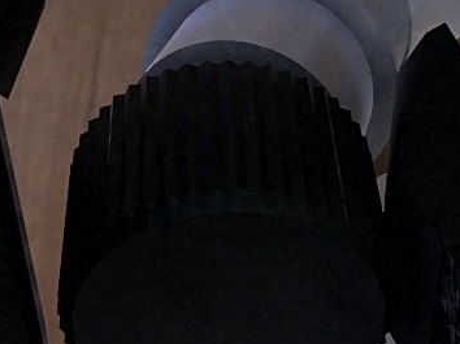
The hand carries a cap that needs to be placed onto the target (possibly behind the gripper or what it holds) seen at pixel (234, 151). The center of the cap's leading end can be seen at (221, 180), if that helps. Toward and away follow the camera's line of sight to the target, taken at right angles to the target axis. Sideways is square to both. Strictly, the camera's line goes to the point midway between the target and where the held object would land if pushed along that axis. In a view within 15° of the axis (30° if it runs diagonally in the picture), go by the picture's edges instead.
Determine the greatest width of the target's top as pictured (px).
237
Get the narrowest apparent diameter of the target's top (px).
204
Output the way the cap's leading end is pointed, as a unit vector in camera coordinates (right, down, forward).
[-0.03, -0.59, 0.81]
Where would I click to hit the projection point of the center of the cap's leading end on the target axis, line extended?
(219, 180)
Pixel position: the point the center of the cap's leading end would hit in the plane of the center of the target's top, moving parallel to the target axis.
(236, 151)
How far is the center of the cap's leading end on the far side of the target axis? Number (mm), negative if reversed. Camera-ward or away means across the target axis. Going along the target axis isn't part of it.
0
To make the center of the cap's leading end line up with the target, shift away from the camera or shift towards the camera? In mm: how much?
0 mm
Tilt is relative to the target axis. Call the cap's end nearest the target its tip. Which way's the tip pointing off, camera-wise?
Toward the camera.
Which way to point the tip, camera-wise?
Away from the camera.
